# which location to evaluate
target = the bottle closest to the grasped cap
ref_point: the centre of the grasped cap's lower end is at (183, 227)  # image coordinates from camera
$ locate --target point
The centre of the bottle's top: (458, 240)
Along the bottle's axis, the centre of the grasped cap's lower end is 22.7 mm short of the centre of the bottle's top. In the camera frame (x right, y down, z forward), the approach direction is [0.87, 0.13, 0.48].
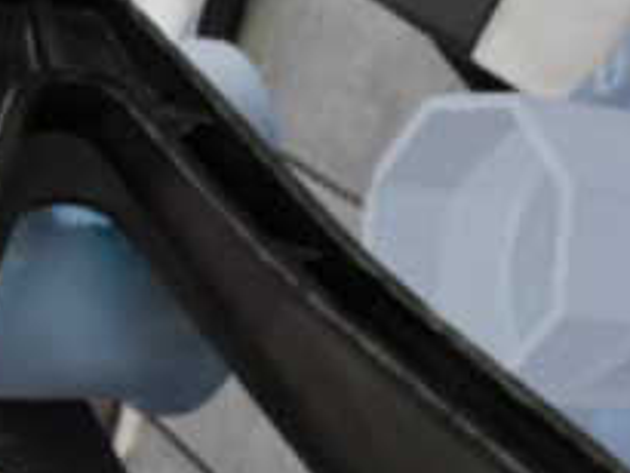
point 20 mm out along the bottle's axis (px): (275, 215)
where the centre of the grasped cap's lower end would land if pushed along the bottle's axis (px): (386, 253)
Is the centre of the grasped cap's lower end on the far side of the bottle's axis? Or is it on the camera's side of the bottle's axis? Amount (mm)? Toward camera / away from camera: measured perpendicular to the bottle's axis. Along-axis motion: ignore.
far side, 9.4 mm
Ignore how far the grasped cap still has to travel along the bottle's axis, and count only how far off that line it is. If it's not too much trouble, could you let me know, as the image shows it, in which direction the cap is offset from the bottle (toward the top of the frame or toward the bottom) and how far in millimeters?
Toward the bottom of the frame, 2.0 mm
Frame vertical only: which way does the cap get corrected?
Toward the top
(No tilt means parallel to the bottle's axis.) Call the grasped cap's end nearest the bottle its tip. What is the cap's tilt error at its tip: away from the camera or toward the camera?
The tip is off by 8° toward the camera.
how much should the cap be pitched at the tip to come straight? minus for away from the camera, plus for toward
-8°
